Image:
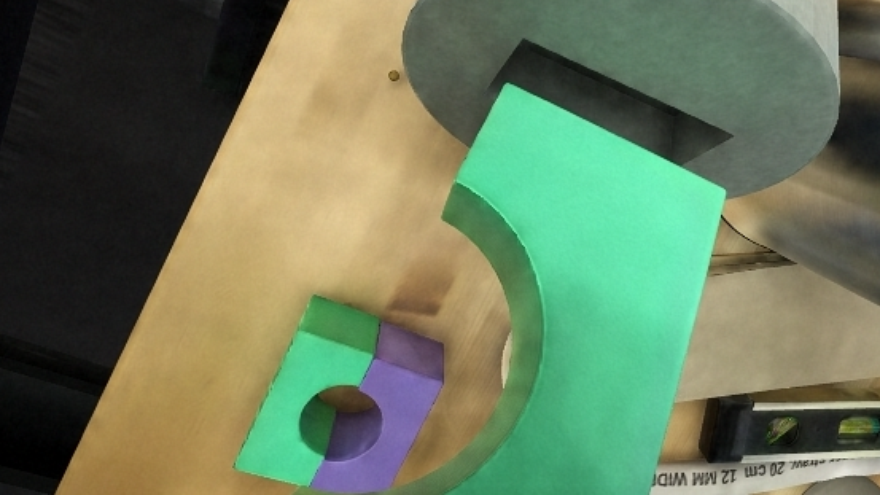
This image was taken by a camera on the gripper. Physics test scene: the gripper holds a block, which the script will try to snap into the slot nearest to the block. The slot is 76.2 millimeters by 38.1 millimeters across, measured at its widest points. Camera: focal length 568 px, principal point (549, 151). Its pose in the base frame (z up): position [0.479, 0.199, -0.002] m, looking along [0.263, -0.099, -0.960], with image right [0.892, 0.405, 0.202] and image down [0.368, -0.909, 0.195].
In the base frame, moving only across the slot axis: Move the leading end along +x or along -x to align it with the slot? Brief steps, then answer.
Move right ≈ -0.6 mm, along [0.92, 0.22, 0.32]
Move to the far side ≈ -4.4 mm, along [0.39, -0.53, -0.76]
x: -0.6 × 0.92 + -4.4 × 0.39 = -2.3 mm
So: -x

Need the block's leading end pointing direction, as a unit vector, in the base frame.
[0.15, 0.83, -0.53]

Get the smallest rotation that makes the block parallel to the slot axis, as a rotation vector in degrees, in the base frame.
[-2, 5, 7]

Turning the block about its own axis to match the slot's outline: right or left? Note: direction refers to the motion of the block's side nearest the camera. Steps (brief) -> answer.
Across its leading end, its midline runs from (494, 107) to (698, 208)
Matched to the slot, that would run from (499, 100) to (689, 212)
So it's rolled about 8° left
So: right

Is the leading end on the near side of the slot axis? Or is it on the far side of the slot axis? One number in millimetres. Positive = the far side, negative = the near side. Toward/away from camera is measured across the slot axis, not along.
4.4

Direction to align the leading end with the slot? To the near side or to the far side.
near side

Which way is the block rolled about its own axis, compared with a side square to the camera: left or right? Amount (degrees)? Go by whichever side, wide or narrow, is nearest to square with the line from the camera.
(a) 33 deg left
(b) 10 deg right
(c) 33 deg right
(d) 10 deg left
b

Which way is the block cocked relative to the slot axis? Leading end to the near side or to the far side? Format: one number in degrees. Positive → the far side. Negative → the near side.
1

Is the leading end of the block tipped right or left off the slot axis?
right

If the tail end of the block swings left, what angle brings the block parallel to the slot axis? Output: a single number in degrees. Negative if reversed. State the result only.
-9
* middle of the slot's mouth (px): (604, 114)
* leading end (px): (597, 158)
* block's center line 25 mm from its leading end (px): (571, 224)
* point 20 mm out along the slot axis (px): (594, 166)
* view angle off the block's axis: 61 deg
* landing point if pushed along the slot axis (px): (605, 122)
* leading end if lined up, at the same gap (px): (597, 151)
